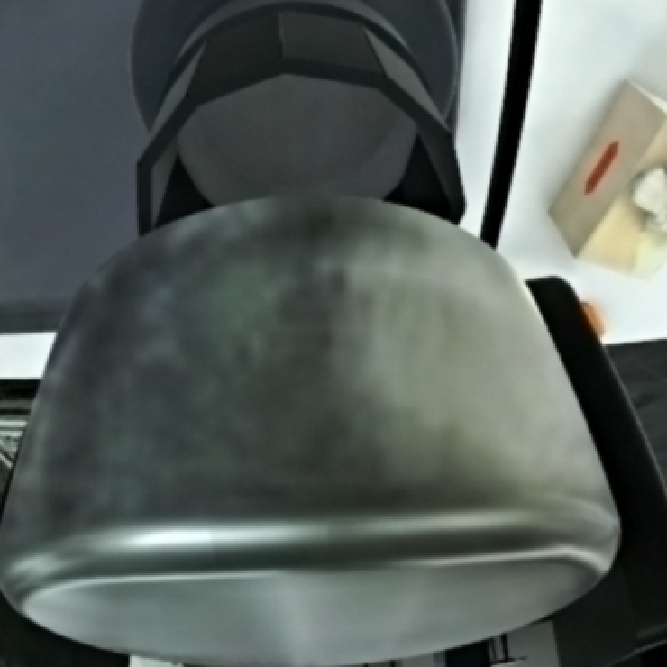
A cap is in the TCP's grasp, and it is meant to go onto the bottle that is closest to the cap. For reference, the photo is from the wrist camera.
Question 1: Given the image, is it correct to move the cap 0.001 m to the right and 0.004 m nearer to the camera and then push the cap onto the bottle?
Yes. It's already straight, so go ahead.
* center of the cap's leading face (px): [301, 402]
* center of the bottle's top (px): [300, 219]
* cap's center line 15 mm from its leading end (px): [308, 541]
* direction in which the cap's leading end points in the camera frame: [-0.02, -0.71, 0.70]
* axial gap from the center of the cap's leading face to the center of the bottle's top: 0.025 m
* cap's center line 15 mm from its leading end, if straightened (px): [304, 542]
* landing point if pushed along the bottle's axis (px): [295, 245]
